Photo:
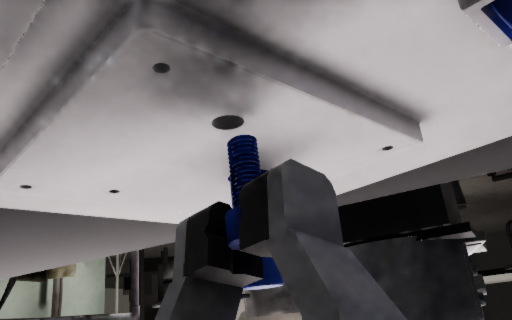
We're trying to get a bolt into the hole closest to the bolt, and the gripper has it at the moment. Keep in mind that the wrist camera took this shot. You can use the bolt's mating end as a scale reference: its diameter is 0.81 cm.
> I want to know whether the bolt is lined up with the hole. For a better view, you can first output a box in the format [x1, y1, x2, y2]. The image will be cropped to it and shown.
[170, 70, 310, 210]
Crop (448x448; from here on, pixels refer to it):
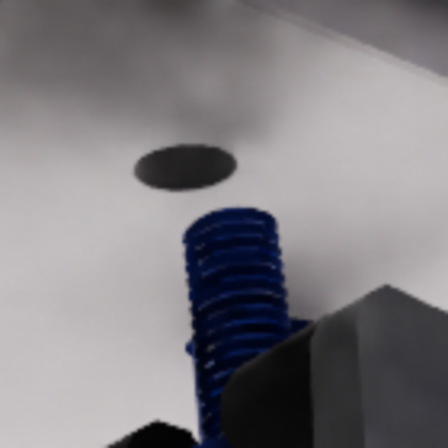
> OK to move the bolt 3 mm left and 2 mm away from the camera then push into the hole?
Not yet. Swing the bolt's back end 5° away from the camera, pivoting on its leading end. Then make that move, and push it straight in.
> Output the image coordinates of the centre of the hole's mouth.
(185, 169)
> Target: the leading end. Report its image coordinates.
(229, 228)
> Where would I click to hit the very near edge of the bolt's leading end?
(228, 204)
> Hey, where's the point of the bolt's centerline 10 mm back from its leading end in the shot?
(242, 336)
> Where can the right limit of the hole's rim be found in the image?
(236, 165)
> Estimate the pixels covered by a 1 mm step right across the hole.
11.5
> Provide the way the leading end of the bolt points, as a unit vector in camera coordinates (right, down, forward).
[-0.12, -0.89, 0.44]
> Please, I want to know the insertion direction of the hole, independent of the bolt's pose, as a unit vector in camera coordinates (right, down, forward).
[-0.10, -0.93, 0.35]
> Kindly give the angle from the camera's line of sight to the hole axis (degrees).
64
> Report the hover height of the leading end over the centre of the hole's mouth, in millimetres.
7
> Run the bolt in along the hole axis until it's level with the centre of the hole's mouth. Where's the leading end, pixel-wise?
(223, 156)
